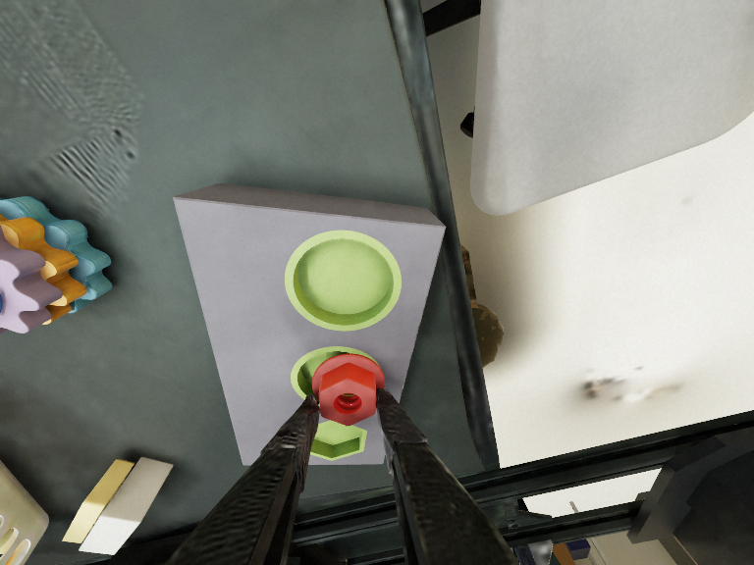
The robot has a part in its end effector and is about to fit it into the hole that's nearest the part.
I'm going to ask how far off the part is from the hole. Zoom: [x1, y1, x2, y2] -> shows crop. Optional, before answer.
[250, 260, 440, 450]
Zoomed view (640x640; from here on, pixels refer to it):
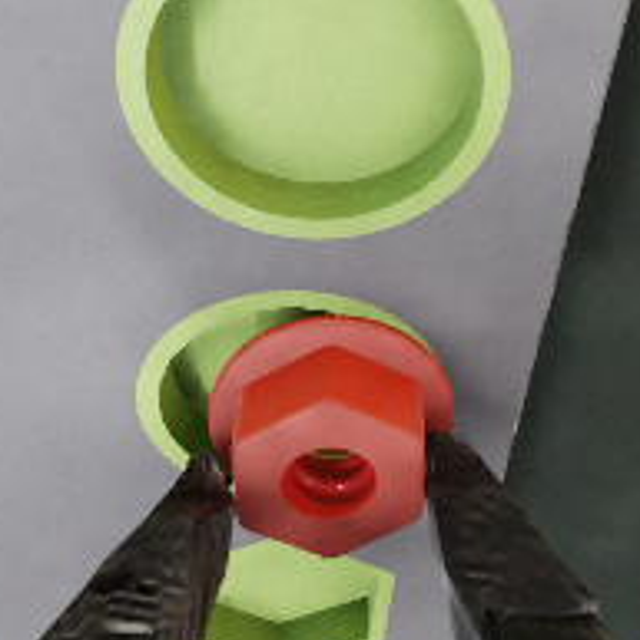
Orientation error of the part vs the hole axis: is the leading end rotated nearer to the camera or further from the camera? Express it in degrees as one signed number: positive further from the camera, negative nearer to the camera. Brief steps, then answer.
If it were straight, the part would be seen about 51° from end-on
It's seen about 44° from end-on
Its tail end leans 51 - 44 = 7° nearer to the camera, so its leading end points further from the camera
Final answer: 7
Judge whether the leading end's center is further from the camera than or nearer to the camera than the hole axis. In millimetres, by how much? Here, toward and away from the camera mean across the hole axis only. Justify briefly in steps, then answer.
Leading end at (333,410), hole at (294,404)
Gap along the axis ≈ 2.2 mm
Pushed straight in, it lands at (333,397)
Its miss has a component of 7.8 px nearer to the camera
Scale that way ≈ 4.68 px/mm
Offset = 7.8 / 4.68 = 1.7 mm
Final answer: Nearer, 1.7 mm
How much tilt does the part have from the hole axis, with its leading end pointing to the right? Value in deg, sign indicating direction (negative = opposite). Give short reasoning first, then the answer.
Leading end at (333,410)
10 mm back along its center line: (330,466)
If it were straight, that would be at (330,473)
The difference has a component of 0.7 px to the left
At about 7.61 px/mm, that's 0.7 / 7.61 = 0.1 mm
Its tail end leans asin(0.1 / 10) = 1° that way, so its leading end points to the right
Final answer: 1
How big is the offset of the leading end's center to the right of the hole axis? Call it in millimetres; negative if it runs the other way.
5.6
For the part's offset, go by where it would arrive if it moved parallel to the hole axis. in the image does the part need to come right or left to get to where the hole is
left
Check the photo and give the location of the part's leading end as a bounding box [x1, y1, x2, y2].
[209, 310, 453, 499]
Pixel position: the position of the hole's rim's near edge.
(298,308)
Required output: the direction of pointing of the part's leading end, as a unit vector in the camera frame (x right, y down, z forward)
[-0.07, -0.37, 0.93]
